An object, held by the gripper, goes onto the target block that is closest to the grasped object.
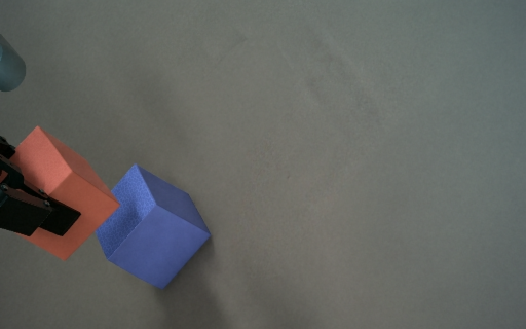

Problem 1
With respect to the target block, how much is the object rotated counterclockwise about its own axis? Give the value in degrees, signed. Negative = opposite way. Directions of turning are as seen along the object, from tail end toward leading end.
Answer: +4.6
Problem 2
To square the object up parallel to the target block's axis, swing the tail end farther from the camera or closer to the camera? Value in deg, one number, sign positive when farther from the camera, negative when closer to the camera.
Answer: +13.6
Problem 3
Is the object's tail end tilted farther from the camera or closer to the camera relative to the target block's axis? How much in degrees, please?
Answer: Closer, 13.6°
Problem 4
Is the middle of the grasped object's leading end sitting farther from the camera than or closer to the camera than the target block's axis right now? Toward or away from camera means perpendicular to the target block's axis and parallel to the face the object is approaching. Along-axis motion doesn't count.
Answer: Closer
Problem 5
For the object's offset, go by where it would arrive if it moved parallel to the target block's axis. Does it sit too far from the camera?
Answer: No.
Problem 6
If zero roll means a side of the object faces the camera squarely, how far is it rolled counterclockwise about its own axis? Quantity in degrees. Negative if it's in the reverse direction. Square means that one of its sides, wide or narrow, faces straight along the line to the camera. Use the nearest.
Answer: -14.5
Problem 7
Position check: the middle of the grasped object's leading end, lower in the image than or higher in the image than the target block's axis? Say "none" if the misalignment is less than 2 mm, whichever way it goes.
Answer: Lower
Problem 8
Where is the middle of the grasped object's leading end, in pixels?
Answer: (75, 210)
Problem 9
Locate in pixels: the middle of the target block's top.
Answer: (120, 210)
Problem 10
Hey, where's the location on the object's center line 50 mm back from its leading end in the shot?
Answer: (34, 182)
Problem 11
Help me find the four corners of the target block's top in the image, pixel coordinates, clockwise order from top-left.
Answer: (134, 161), (156, 203), (106, 260), (87, 216)
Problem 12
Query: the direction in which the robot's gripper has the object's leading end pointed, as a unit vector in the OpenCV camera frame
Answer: [0.49, 0.43, 0.76]
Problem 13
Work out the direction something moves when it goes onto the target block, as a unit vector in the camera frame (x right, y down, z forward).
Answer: [0.68, 0.43, 0.60]
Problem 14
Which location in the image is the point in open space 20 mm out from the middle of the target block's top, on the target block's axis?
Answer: (101, 199)
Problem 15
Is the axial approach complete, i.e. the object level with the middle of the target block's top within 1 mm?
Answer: No
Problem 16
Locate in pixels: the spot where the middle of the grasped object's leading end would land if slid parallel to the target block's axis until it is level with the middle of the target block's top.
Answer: (118, 233)
